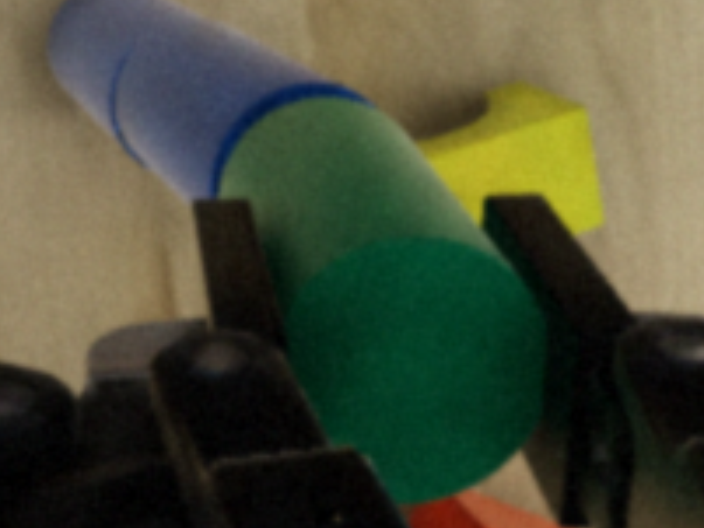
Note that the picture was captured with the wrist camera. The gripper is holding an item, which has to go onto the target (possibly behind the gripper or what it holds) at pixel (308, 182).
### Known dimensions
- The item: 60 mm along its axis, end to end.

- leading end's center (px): [322, 197]
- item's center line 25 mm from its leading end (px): [352, 258]
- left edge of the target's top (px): [211, 190]
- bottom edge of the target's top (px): [306, 279]
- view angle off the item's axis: 20°
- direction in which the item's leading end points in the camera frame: [-0.06, -0.25, 0.97]
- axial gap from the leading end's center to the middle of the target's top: 6 mm
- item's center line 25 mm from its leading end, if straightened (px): [396, 252]
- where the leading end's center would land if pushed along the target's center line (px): [305, 184]
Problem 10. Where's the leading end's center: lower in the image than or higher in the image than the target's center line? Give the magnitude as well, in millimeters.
0 mm
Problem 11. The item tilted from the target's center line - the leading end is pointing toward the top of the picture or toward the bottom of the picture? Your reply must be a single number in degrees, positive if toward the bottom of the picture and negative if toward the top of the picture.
-1
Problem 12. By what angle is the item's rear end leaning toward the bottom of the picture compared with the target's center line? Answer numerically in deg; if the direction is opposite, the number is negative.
1
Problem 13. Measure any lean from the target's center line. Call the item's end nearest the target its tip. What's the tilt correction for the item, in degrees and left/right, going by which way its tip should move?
13° left
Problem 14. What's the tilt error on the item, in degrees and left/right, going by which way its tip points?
13° right
